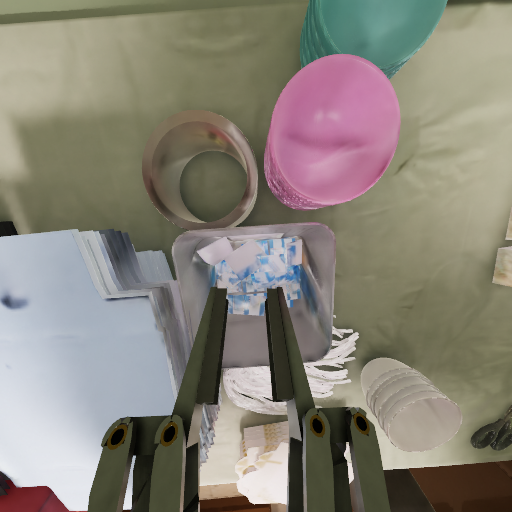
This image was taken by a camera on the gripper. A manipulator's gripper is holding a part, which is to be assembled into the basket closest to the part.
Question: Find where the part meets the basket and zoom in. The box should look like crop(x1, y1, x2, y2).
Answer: crop(60, 110, 350, 400)
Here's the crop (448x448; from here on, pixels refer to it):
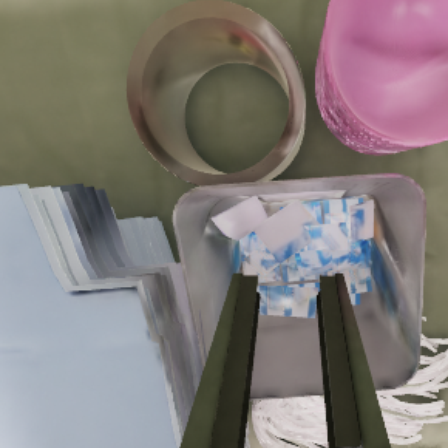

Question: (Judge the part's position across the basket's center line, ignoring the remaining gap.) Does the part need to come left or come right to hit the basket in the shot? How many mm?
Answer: Right, 10.2 mm

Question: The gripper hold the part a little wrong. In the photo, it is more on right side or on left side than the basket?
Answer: Left side

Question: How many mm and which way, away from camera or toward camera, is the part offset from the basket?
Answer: 3.0 mm toward the camera.

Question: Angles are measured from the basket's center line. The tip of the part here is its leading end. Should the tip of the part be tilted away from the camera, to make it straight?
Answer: Yes

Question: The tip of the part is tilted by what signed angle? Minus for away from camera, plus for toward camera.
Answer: +15.8°
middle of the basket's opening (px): (306, 299)
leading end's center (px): (288, 299)
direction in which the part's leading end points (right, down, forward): [0.01, -0.47, 0.88]
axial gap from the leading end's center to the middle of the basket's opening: 4.2 mm
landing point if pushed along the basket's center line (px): (288, 295)
